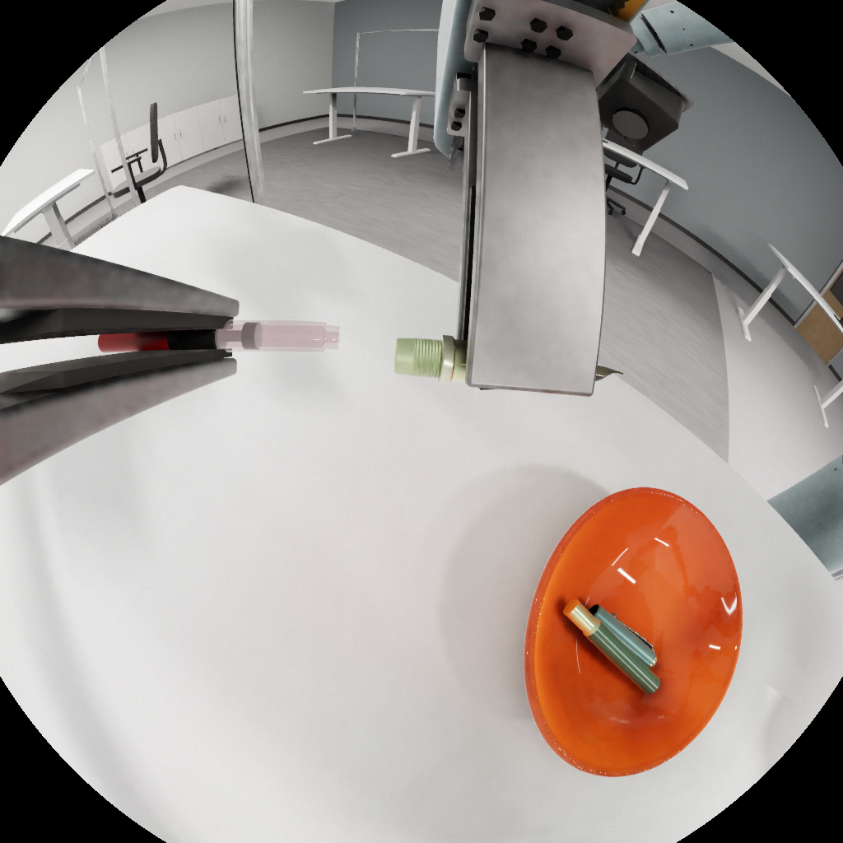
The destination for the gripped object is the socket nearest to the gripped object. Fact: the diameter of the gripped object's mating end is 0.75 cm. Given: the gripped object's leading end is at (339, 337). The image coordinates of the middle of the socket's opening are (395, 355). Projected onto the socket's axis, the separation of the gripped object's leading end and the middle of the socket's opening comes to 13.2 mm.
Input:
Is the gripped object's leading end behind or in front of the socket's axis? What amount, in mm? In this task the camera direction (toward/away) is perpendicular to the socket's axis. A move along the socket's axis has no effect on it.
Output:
Hard to tell from this view: probably between 17.0 mm in front and 10.0 mm behind. A closer look or another angle would help.
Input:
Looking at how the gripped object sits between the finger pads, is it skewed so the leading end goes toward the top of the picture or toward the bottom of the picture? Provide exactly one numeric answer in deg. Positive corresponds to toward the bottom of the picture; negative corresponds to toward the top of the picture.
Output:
0.0
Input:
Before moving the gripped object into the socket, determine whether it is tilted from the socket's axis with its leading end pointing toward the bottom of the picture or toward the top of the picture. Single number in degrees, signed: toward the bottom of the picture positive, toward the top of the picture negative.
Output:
0.1
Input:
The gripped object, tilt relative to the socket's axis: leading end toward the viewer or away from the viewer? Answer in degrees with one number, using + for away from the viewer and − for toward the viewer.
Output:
6.0
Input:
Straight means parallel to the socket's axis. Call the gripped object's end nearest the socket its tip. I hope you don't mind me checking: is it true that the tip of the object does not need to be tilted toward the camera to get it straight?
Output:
No
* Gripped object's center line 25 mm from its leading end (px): (238, 336)
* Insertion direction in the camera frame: [1.00, 0.06, 0.06]
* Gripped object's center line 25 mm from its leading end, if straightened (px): (242, 336)
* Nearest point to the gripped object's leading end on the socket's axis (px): (339, 352)
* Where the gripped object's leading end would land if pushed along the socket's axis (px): (396, 340)
